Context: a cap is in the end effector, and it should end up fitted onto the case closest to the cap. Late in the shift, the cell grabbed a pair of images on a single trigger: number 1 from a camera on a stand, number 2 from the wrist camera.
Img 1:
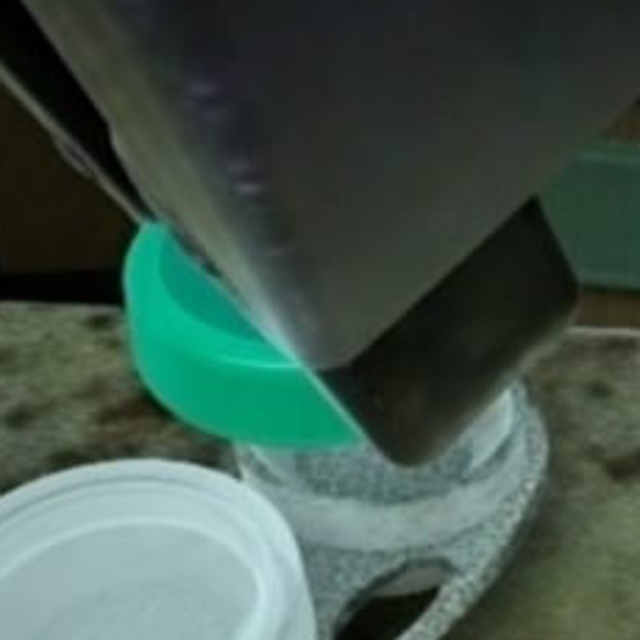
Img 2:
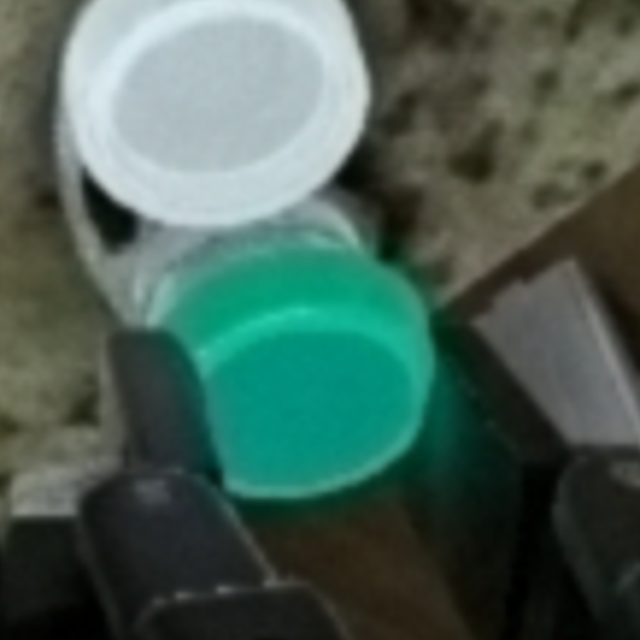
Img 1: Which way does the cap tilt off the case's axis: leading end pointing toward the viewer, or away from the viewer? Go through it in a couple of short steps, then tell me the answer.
Leading end at (317, 326)
10 mm back along its center line: (307, 236)
If it were straight, that would be at (306, 233)
The difference has a component of 3.1 px toward the viewer
At about 6.66 px/mm, that's 3.1 / 6.66 = 0.5 mm
Its rear end leans asin(0.5 / 10) = 3° that way, so its leading end points away from the viewer
Answer: Away
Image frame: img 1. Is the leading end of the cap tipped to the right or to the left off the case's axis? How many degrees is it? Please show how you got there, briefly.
Leading end at (317, 326)
10 mm back along its center line: (307, 236)
If it were straight, that would be at (306, 233)
The difference has a component of 0.0 px to the right
At about 12.19 px/mm, that's 0.0 / 12.19 = 0.0 mm
Its rear end leans asin(0.0 / 10) = 0° that way
Answer: 0°
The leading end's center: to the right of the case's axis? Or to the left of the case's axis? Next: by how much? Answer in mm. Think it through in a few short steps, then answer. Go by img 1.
Leading end at (317, 326), case at (380, 405)
Gap along the axis ≈ 11.8 mm
Pushed straight on, it lands at (329, 424)
Its miss has a component of 53.0 px to the left
Scale that way ≈ 10.75 px/mm
Offset = 53.0 / 10.75 = 4.9 mm
Answer: 4.9 mm left
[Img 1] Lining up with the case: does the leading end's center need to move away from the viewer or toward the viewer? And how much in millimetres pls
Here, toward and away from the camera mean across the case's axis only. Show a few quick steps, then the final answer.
Img 1: leading end at (317, 326), case at (380, 405)
Img 2: leading end at (288, 353), case at (256, 310)
Let g be the gap along the axis, d the offset away from img 1's camera, and s the offset to the right in img 1
s ≈ -4.9 mm
In img 1 it looks 7.6 mm out along the axis: 0.76 g + 0.65 d + 0.02 s = 7.6
In img 2 it looks 2.3 mm across the axis (right is positive): 0.67 d - 0.74 s = 2.3
Solving: g = 11.8 mm, d = -2.0 mm
Answer: 2.0 mm away
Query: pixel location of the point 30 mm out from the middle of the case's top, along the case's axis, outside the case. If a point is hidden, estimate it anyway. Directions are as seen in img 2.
(306, 516)
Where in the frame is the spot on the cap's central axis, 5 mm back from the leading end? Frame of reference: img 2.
(296, 386)
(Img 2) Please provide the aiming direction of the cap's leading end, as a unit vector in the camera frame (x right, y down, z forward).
[-0.01, -0.67, 0.74]
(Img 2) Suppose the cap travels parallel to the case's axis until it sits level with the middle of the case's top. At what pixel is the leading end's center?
(268, 277)
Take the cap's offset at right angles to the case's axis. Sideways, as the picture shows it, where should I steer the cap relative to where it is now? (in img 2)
Further left
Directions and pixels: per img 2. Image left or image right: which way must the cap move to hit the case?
Image left
